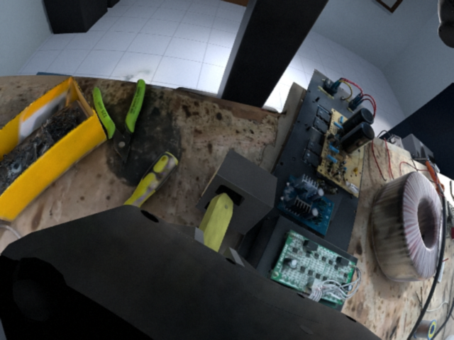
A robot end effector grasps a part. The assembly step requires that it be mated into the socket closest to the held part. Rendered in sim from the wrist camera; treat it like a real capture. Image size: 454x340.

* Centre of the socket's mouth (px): [230, 195]
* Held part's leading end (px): [226, 197]
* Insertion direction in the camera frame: [0.26, -0.53, 0.80]
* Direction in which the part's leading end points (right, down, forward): [0.29, -0.57, 0.77]
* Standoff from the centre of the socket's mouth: 3 mm
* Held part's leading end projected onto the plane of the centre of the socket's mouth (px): [227, 195]
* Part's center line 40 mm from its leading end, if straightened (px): [212, 230]
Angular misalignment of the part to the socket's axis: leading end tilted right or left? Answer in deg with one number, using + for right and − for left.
0.5
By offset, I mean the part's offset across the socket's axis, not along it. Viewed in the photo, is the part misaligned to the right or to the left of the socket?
Left
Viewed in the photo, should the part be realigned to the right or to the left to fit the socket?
Right
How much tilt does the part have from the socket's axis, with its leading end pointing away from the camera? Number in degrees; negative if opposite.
-2.9
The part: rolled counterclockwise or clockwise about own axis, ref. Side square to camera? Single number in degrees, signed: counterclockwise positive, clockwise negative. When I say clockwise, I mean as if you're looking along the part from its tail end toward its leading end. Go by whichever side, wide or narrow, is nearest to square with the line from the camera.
-35.5
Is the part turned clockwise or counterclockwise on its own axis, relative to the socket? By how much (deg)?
Clockwise, 25.0°
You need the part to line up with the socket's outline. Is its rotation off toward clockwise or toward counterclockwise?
It's off toward clockwise.
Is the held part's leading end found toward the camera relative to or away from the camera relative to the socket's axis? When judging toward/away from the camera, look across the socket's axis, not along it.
Away
